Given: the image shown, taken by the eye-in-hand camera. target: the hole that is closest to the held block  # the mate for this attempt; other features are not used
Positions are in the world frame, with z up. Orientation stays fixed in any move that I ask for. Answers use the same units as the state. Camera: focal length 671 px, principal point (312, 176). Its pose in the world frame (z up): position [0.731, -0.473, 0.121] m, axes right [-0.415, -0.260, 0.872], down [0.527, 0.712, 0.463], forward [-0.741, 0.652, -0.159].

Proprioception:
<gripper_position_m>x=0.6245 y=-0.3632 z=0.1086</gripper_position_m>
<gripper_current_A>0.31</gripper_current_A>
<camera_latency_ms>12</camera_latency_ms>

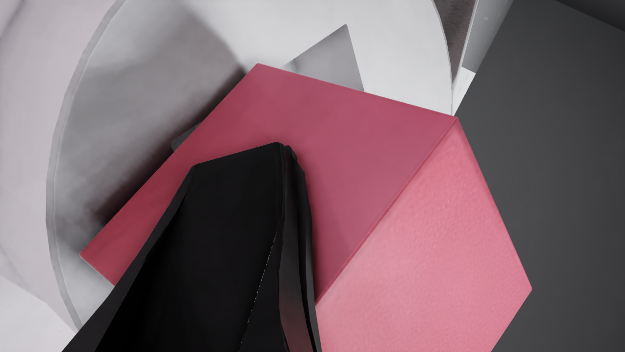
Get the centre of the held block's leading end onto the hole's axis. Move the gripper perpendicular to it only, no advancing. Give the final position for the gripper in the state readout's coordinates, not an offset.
x=0.5995 y=-0.3679 z=0.1178
